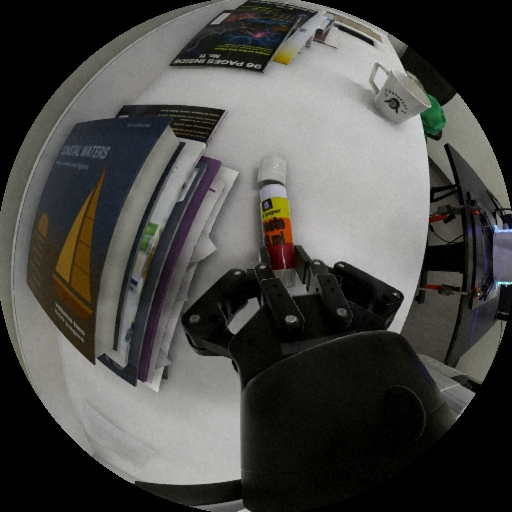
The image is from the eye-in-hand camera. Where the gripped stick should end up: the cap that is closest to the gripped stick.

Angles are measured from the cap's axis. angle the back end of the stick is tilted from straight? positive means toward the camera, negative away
+3°

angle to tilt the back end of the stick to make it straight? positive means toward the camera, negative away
-3°

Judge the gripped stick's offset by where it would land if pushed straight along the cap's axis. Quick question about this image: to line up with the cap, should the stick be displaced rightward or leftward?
It should be displaced leftward.

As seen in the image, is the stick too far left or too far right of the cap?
Too far right

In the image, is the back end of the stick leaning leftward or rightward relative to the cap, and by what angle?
Rightward, 10°
